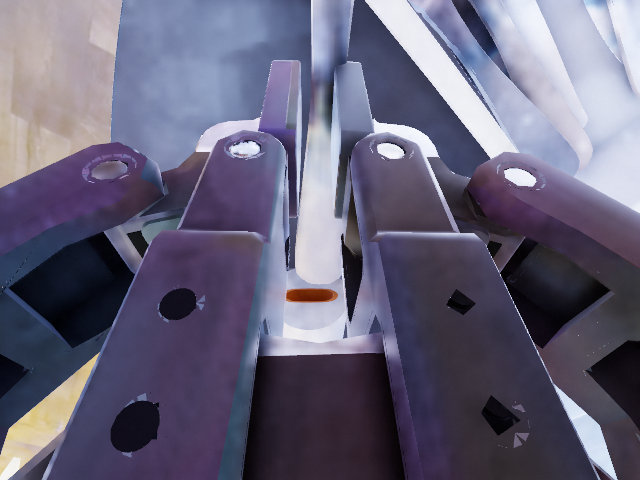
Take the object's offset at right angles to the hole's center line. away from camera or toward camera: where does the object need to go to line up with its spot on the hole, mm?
away from camera, 1.3 mm
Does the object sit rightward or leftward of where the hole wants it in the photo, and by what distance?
Rightward, 4.5 mm
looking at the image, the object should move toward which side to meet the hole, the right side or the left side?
the left side
